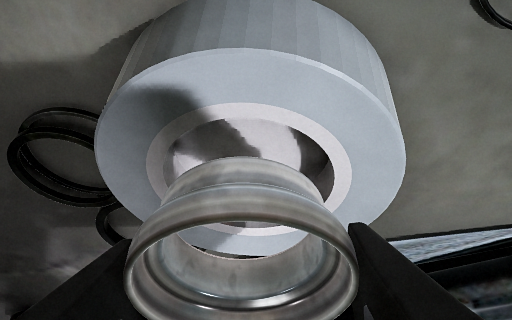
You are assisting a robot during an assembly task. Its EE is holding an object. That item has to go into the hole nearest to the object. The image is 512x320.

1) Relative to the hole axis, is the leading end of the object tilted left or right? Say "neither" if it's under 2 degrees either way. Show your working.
Leading end at [242, 215]
10 mm back along its center line: [242, 256]
If it were straight, that would be at [238, 258]
The difference has a component of 3.5 px right
At about 5.23 px/mm, that's 3.5 / 5.23 = 0.7 mm
Its rear end leans asin(0.7 / 10) = 4° that way, so its leading end points left
So: left
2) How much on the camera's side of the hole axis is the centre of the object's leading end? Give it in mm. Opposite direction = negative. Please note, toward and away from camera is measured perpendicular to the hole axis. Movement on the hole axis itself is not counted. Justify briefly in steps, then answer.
Leading end at [242, 215], hole at [248, 181]
Gap along the axis ≈ 13.6 mm
Pushed straight in, it lands at [247, 166]
Its miss has a component of 14.5 px toward the camera
Scale that way ≈ 2.74 px/mm
Offset = 14.5 / 2.74 = 5.3 mm
So: 5.3
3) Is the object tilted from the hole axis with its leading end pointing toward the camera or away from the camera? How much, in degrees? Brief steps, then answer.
Leading end at [242, 215]
10 mm back along its center line: [242, 256]
If it were straight, that would be at [238, 258]
The difference has a component of 2.6 px toward the camera
At about 2.58 px/mm, that's 2.6 / 2.58 = 1.0 mm
Its rear end leans asin(1.0 / 10) = 6° that way, so its leading end points away from the camera
So: away, 6 degrees
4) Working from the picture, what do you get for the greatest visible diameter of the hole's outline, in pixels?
172 px
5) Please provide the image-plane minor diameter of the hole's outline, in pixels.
109 px
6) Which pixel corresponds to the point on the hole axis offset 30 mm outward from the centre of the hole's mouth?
[237, 302]
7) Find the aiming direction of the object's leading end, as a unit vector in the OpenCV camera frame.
[-0.02, -0.67, 0.74]
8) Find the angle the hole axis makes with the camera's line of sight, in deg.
51 degrees
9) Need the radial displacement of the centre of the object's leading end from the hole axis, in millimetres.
5.3 mm
